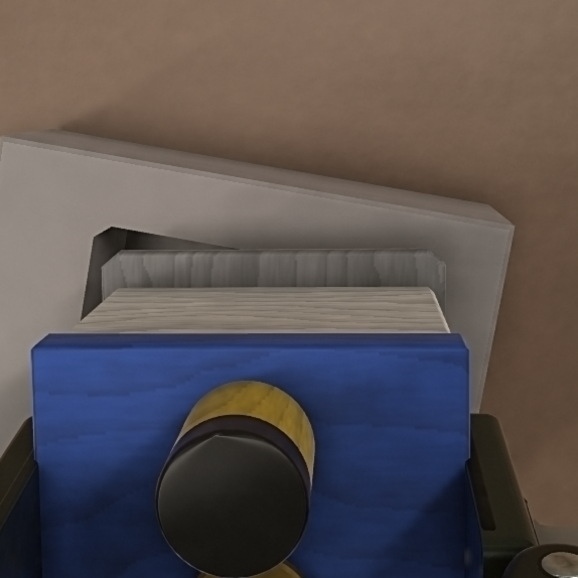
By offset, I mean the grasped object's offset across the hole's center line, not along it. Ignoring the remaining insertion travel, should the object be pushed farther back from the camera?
Yes.

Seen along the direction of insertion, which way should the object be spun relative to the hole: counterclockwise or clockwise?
It should be spun clockwise.

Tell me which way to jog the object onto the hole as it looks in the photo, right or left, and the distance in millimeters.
Left, 9.6 millimeters

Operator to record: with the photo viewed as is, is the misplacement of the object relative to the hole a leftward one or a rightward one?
Rightward
